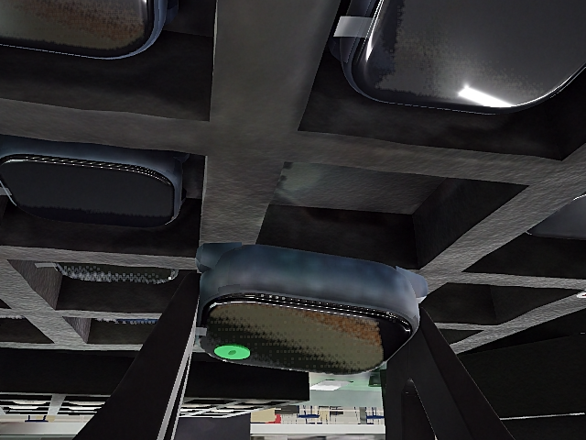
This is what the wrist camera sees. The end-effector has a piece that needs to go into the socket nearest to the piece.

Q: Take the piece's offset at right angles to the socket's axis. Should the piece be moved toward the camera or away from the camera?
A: away from the camera
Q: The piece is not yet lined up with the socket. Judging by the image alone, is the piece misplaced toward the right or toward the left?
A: Toward the left
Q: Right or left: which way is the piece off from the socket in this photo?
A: It's off to the left.
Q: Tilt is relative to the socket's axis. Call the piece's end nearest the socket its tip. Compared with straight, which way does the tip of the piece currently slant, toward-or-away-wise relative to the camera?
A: Away from the camera
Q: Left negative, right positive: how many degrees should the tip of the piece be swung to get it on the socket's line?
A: -2°
